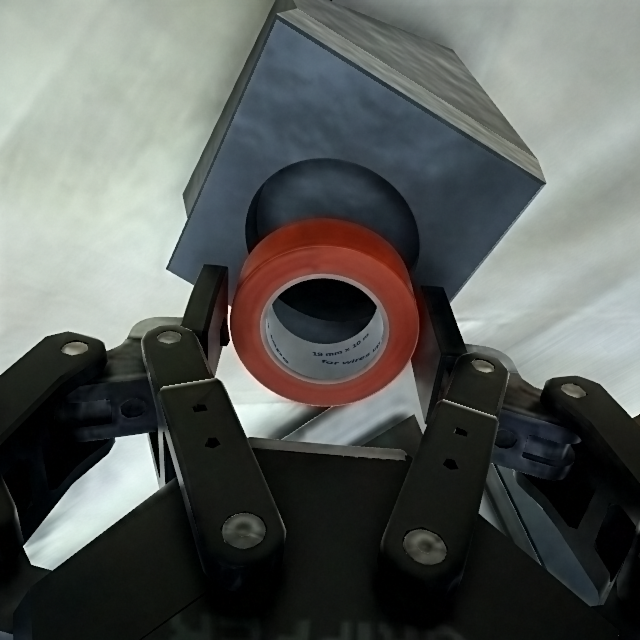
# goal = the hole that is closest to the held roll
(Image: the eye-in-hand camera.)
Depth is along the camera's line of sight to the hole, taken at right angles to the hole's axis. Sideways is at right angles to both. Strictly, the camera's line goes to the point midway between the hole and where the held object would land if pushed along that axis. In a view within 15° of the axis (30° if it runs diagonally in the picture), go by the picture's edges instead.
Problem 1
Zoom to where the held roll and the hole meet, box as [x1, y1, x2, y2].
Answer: [140, 60, 520, 440]
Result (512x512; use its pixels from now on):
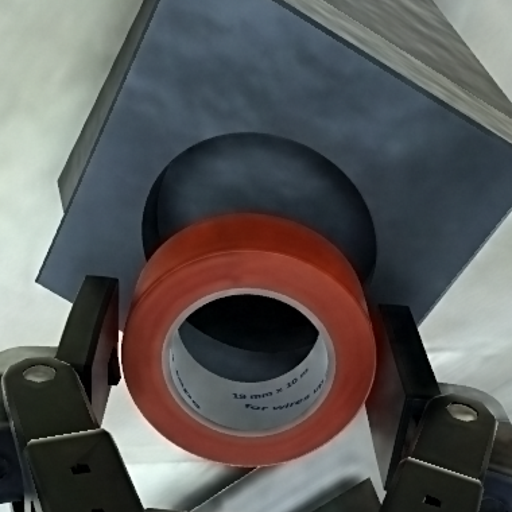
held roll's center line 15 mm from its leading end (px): (248, 353)
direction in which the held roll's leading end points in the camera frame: [0.01, -0.50, 0.87]
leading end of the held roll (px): (248, 320)
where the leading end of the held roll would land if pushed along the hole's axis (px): (255, 303)
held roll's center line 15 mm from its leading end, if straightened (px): (234, 353)
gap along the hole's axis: 8.5 mm
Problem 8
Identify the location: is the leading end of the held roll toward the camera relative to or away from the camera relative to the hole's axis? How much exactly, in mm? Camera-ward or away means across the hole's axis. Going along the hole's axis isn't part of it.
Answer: away, 12.8 mm
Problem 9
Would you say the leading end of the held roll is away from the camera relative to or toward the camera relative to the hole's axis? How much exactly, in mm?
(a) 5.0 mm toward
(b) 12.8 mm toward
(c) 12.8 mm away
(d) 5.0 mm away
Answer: c
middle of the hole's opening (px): (255, 249)
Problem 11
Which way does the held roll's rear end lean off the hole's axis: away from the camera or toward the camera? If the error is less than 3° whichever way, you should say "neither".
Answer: toward
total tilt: 11°
